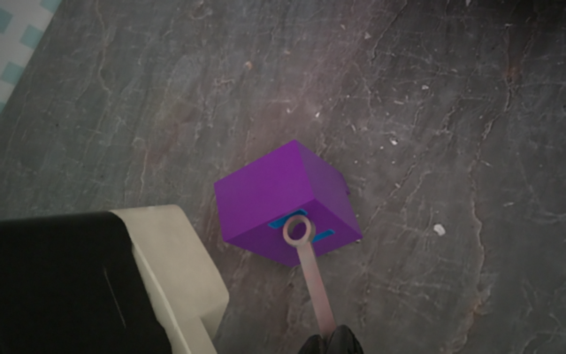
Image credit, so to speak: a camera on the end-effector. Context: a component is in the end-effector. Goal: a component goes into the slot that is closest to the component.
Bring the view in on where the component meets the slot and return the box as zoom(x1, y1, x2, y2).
zoom(210, 160, 370, 320)
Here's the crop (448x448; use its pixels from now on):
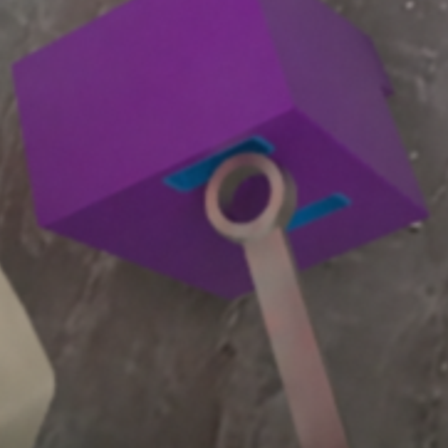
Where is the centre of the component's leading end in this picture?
x=238, y=158
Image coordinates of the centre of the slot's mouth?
x=219, y=164
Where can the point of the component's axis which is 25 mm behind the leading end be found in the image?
x=276, y=281
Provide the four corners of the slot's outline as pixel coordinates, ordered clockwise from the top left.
x=166, y=178, x=253, y=137, x=271, y=150, x=187, y=190
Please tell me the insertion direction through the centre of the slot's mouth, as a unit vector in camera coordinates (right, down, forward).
[-0.24, -0.82, 0.52]
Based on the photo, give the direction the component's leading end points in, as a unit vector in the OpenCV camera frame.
[-0.25, -0.81, 0.53]
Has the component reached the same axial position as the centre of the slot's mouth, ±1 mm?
yes
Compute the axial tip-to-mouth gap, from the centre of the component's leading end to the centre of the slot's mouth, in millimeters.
0.7
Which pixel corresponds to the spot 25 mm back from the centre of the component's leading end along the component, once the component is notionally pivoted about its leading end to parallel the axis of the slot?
x=274, y=282
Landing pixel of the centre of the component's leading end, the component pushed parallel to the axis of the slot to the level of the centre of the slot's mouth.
x=237, y=155
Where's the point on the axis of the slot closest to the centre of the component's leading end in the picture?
x=220, y=168
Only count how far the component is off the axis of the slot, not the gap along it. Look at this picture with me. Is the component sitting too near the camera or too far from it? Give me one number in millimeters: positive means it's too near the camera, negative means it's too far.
+1.7 mm
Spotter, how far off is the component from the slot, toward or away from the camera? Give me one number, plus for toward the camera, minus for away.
+1.7 mm
